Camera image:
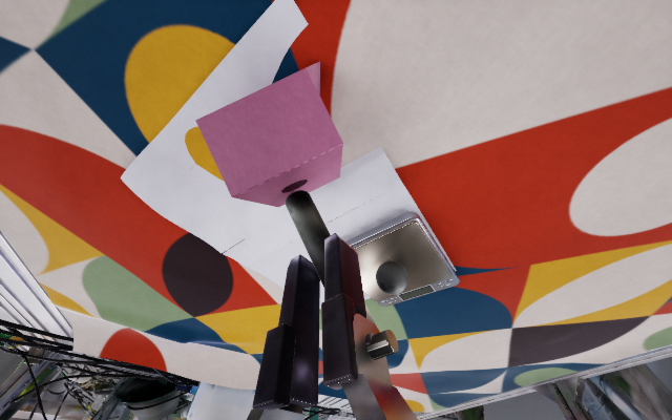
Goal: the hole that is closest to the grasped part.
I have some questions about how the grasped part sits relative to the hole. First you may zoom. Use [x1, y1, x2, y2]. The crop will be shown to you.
[240, 160, 360, 280]
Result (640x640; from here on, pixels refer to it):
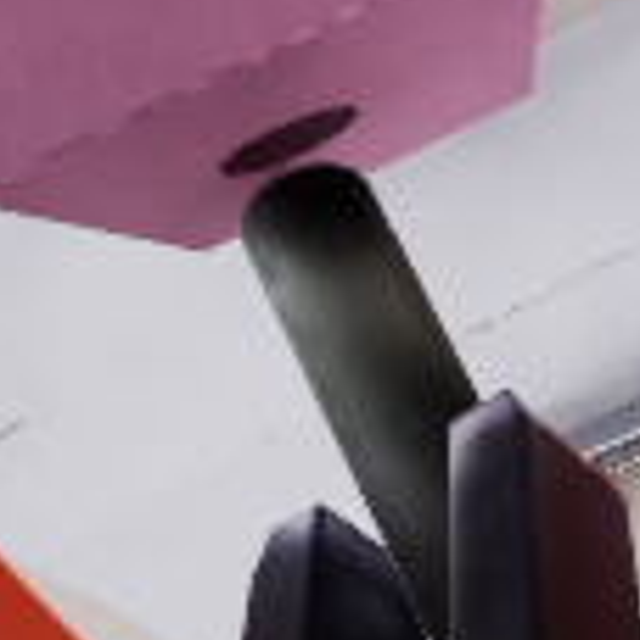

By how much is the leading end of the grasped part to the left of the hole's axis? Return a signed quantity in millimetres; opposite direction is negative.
+1.8

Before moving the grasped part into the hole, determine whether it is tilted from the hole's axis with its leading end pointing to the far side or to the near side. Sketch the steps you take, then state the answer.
If it were straight, the grasped part would be seen about 79° from end-on
It's seen about 67° from end-on
Its back end leans 79 - 67 = 12° to the near side, so its leading end points to the far side
=> far side
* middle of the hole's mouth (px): [289, 141]
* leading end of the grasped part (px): [289, 179]
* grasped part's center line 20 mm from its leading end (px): [366, 335]
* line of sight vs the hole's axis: 77 deg
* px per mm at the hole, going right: 9.3
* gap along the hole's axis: 3.2 mm
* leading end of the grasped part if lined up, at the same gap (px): [302, 168]
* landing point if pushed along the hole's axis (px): [277, 154]
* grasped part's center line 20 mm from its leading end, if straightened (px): [368, 340]
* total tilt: 12 deg
